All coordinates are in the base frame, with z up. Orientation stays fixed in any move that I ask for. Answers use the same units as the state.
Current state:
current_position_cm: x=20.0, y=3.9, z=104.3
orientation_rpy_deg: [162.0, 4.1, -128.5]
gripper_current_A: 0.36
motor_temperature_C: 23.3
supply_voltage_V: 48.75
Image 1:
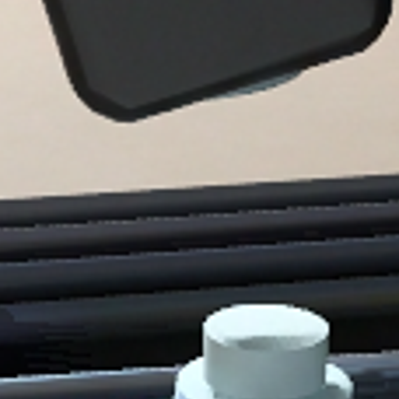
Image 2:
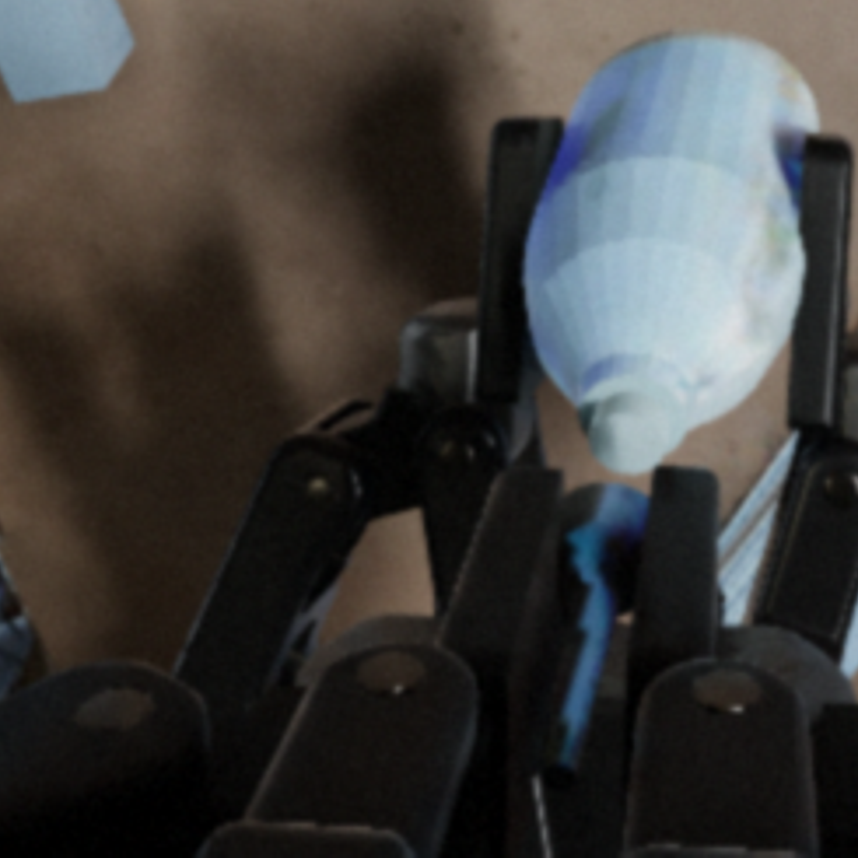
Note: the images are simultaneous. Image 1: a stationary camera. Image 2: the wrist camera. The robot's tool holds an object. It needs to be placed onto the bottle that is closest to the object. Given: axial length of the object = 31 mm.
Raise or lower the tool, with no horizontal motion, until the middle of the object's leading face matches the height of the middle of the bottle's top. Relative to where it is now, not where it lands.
x=0.0, y=0.0, z=-1.9
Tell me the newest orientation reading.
[162.0, 4.1, -128.5]
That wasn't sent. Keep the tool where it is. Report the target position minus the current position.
x=0.0, y=0.0, z=0.0
